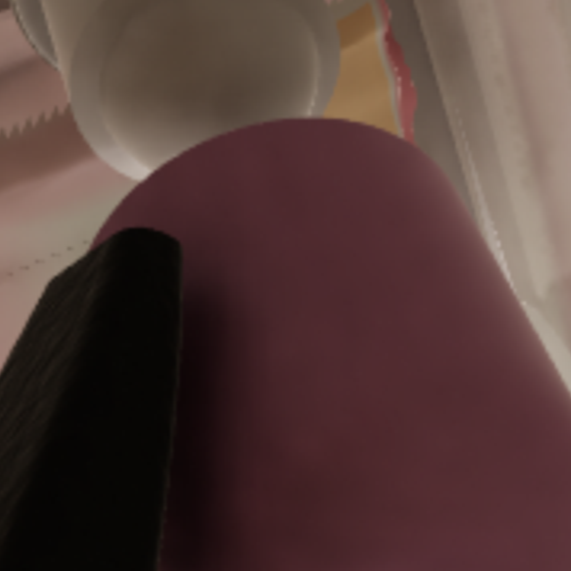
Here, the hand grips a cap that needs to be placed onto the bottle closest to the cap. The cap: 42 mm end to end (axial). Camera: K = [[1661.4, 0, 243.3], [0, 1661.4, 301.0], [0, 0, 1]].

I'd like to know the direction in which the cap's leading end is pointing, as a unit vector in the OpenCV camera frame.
[-0.24, -0.62, 0.75]
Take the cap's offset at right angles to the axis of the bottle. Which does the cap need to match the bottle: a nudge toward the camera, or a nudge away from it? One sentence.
It needs a nudge away from the camera.
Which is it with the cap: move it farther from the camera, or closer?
Move it farther from the camera, 3.2 mm.
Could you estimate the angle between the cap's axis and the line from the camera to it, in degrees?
41.6°
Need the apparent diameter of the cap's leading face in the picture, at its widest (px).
409 px
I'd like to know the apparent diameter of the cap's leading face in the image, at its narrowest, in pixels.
305 px
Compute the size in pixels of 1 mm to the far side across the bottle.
7.8
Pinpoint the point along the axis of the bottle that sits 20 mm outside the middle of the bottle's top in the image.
[277, 248]
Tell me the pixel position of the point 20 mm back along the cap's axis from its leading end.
[337, 440]
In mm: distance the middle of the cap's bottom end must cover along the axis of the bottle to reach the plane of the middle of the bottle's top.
28.7 mm
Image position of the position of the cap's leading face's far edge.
[328, 418]
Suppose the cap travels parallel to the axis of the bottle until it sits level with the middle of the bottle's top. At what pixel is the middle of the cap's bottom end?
[207, 114]
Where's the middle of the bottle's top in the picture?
[230, 132]
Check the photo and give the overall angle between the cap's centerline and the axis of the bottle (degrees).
0.5°
